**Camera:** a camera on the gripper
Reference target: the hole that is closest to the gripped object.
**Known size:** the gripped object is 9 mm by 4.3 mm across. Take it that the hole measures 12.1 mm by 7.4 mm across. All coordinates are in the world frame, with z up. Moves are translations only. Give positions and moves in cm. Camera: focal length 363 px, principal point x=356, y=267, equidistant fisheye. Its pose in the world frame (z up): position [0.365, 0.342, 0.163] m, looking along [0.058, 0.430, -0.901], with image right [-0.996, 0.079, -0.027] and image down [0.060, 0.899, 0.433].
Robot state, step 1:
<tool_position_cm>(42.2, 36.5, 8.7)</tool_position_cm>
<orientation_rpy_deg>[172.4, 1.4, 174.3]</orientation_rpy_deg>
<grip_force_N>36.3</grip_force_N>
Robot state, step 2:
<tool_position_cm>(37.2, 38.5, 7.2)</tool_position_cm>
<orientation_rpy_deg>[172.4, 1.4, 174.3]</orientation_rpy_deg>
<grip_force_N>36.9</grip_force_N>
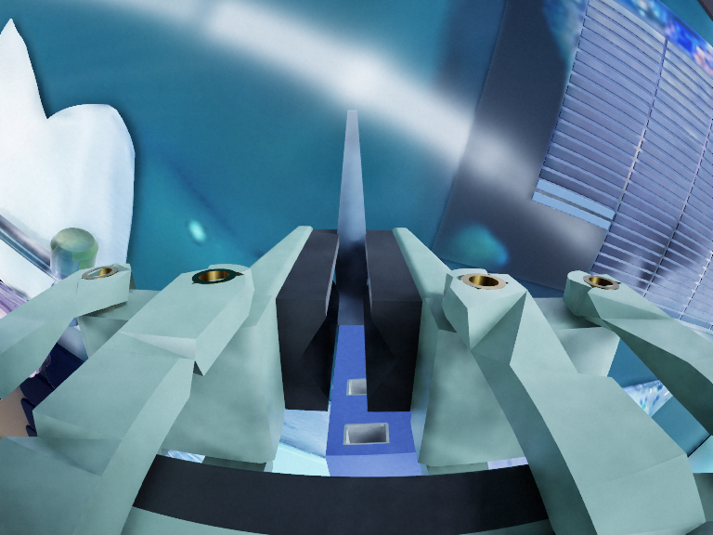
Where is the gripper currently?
(37.2, 38.5, 7.2)
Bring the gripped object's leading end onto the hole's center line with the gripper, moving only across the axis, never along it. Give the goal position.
(36.9, 38.5, 7.2)
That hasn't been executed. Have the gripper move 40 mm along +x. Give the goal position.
(41.2, 38.5, 7.2)
